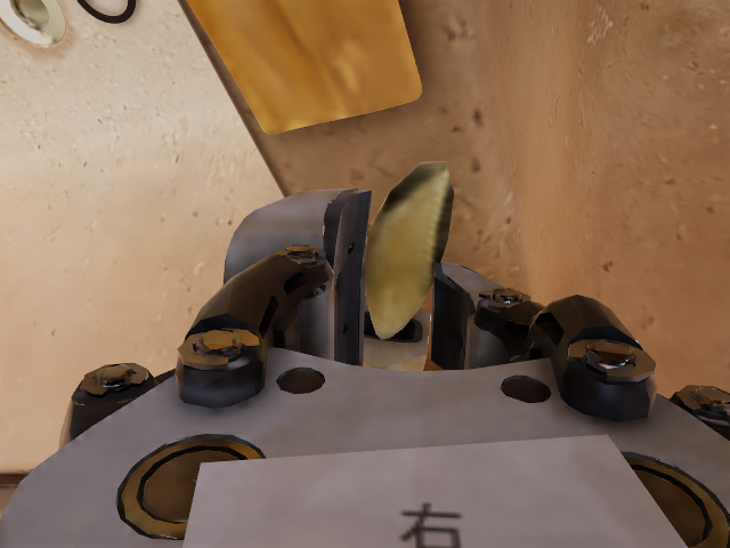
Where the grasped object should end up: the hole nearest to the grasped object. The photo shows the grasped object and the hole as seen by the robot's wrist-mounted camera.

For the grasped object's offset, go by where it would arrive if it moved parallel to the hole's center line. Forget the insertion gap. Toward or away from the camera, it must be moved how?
Away from the camera
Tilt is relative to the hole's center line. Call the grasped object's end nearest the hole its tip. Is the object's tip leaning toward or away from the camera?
It's leaning toward the camera.
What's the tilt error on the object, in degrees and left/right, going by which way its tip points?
5° left
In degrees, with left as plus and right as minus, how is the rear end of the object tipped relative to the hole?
-5°
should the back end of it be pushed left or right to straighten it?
left
